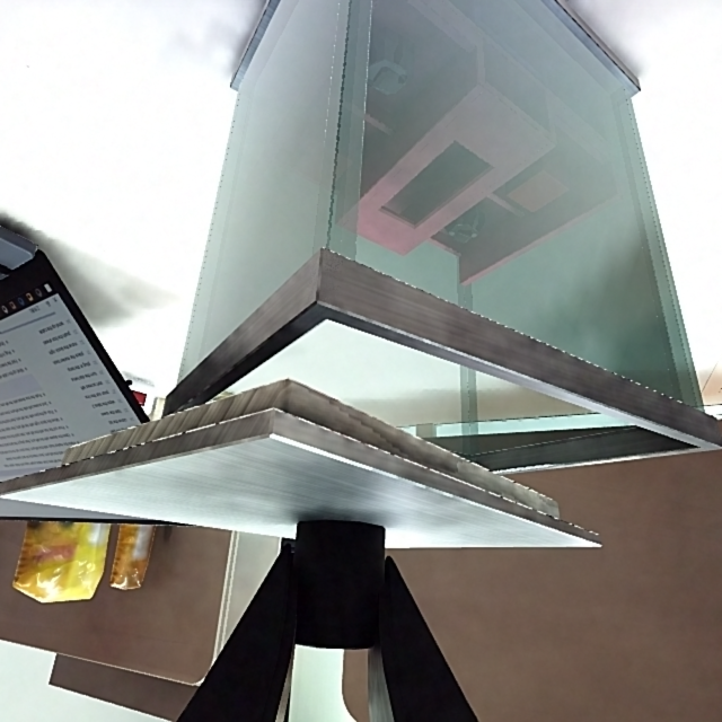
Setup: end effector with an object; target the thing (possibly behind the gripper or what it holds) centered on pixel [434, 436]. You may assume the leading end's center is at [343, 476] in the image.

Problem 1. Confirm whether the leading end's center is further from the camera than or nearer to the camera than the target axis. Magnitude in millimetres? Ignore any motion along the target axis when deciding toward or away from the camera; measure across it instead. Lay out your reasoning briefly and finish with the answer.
Leading end at [343, 476], target at [434, 436]
Gap along the axis ≈ 11.3 mm
Pushed straight in, it lands at [346, 430]
Its miss has a component of 2.1 px nearer to the camera
Scale that way ≈ 0.91 px/mm
Offset = 2.1 / 0.91 = 2.3 mm
Final answer: Nearer, 2.3 mm
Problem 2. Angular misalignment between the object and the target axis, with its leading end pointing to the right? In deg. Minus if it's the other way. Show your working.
Leading end at [343, 476]
30 mm back along its center line: [334, 616]
If it were straight, that would be at [335, 615]
The difference has a component of 0.6 px to the right
At about 4.56 px/mm, that's 0.6 / 4.56 = 0.1 mm
Its back end leans asin(0.1 / 30) = 0° that way
Final answer: 0
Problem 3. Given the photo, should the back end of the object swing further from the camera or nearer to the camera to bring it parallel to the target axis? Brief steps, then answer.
If it were straight, the object would be seen about 82° from end-on
It's seen about 78° from end-on
Its back end leans 82 - 78 = 4° nearer to the camera, so its leading end points further from the camera
Final answer: Further
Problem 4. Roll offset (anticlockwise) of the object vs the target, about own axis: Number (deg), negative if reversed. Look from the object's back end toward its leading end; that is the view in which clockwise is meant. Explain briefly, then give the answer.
Across its leading end, its midline runs from [253, 487] to [473, 460]
Matched to the target, that would run from [281, 493] to [443, 450]
So it's rolled about 16° clockwise
Final answer: -16
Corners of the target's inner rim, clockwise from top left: [177, 424], [330, 321], [699, 448], [470, 476]
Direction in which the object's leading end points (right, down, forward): [0.05, -0.90, 0.43]
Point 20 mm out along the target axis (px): [435, 519]
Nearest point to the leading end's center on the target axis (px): [435, 481]
